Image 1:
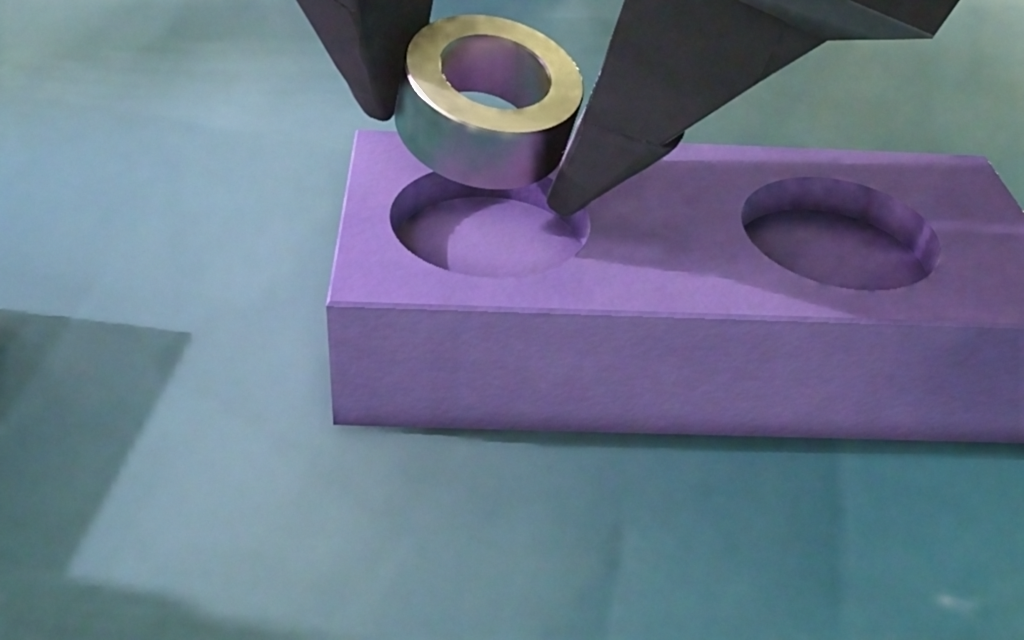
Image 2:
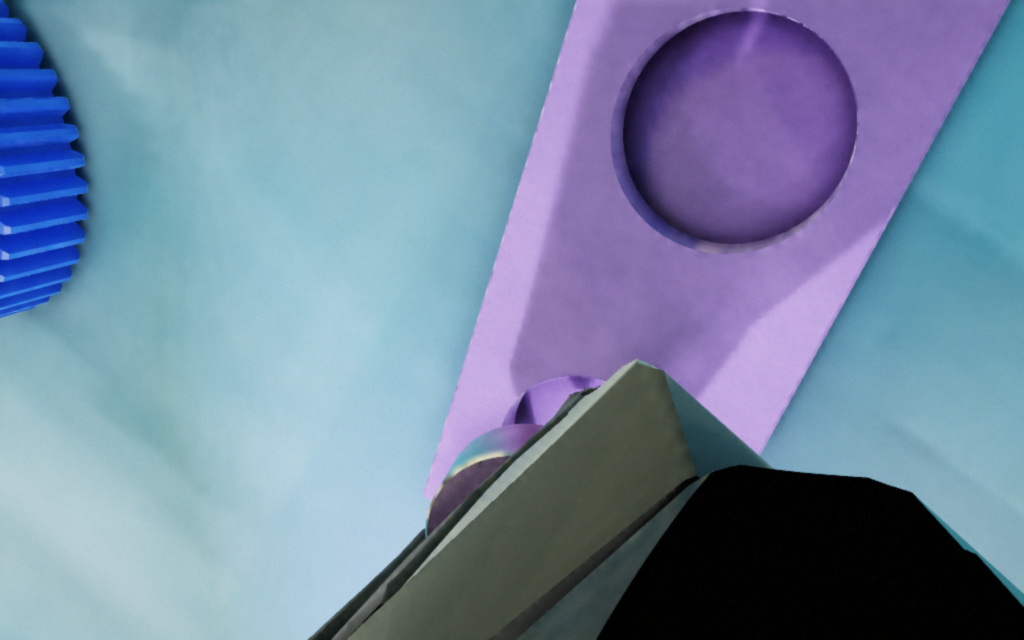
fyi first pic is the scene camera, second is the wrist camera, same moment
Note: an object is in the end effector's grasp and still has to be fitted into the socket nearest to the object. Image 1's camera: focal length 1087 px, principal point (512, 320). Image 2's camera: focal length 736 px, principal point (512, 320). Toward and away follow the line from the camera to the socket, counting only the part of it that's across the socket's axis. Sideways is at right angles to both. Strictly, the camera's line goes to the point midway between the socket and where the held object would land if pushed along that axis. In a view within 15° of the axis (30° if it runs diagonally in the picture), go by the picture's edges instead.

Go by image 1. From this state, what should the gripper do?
Swing the object's back end 9 degrees to the left and 11 degrees further from the camera, pivoting on its leading end. Shift the object 0.21 cm to the right and 0.37 cm nearer to the camera. Then guide it straight in.
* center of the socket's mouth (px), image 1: (490, 216)
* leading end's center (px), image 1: (480, 128)
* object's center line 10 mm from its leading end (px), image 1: (495, 73)
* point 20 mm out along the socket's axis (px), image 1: (497, 95)
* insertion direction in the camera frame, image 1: [-0.06, 0.77, 0.63]
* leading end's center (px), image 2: (530, 505)
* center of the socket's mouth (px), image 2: (586, 465)
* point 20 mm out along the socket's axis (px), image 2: (538, 537)
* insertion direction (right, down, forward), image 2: [0.40, -0.30, 0.87]
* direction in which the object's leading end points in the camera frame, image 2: [0.17, -0.24, 0.96]
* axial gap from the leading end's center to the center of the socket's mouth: 1.26 cm
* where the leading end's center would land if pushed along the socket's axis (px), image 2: (560, 463)
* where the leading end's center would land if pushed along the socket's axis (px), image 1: (477, 202)
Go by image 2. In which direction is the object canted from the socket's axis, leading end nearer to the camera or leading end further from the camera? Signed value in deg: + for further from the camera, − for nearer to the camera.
+11
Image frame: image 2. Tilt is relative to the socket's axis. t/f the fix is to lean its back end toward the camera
false
